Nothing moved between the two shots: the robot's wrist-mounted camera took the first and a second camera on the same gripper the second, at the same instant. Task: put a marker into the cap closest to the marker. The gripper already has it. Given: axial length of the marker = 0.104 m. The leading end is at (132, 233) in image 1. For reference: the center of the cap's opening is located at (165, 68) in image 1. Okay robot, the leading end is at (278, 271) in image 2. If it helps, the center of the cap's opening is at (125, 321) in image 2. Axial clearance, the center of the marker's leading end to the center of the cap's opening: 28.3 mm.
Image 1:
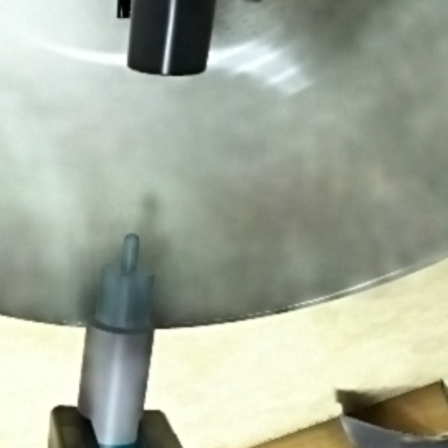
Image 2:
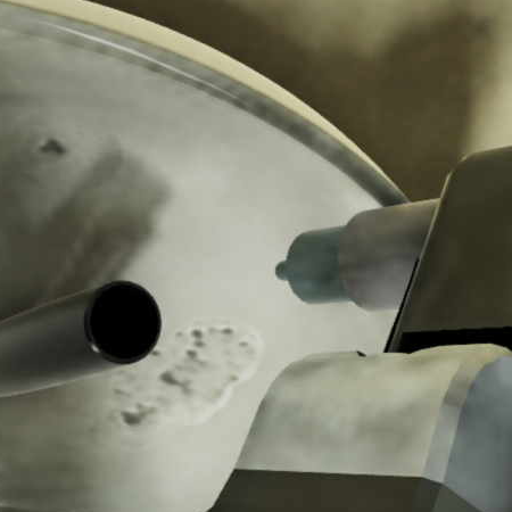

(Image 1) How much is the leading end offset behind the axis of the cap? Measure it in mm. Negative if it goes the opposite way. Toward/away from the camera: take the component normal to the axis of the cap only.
1.8
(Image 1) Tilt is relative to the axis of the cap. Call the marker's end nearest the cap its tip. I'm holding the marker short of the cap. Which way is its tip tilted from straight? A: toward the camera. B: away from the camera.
B
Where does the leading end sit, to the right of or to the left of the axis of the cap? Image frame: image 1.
left
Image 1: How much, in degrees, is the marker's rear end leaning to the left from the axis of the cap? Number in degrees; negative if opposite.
0.7
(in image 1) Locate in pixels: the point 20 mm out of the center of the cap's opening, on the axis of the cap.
(151, 191)
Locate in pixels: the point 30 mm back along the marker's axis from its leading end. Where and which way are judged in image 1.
(112, 391)
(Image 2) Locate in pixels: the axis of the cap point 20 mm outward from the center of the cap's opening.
(218, 291)
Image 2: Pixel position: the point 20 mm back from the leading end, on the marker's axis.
(395, 257)
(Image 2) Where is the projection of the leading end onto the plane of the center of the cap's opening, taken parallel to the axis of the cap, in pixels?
(142, 314)
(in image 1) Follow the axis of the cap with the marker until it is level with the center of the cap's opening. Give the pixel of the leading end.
(150, 65)
